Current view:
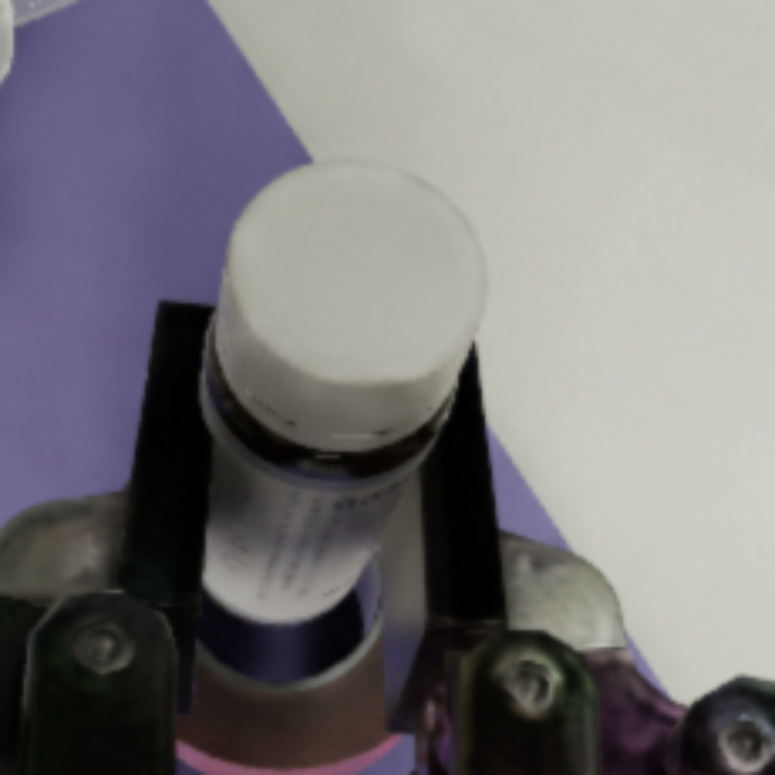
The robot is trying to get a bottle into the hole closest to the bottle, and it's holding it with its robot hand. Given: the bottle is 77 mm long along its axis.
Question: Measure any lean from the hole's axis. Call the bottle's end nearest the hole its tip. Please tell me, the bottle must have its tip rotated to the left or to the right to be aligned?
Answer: To the right.
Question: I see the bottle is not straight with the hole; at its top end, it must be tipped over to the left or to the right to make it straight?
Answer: It must be tipped to the left.
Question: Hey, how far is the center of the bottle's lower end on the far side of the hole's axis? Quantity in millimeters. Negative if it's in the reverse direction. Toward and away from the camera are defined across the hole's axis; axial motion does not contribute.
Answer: 4.8
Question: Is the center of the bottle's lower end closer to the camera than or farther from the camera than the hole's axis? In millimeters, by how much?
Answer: farther, 4.8 mm
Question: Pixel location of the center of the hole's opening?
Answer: (283,586)
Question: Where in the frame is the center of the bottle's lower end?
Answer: (275,546)
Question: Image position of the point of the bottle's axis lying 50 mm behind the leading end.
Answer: (320,399)
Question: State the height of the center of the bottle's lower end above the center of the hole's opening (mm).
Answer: 2.4 mm
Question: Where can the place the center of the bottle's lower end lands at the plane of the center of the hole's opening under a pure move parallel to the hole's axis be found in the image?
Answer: (274,551)
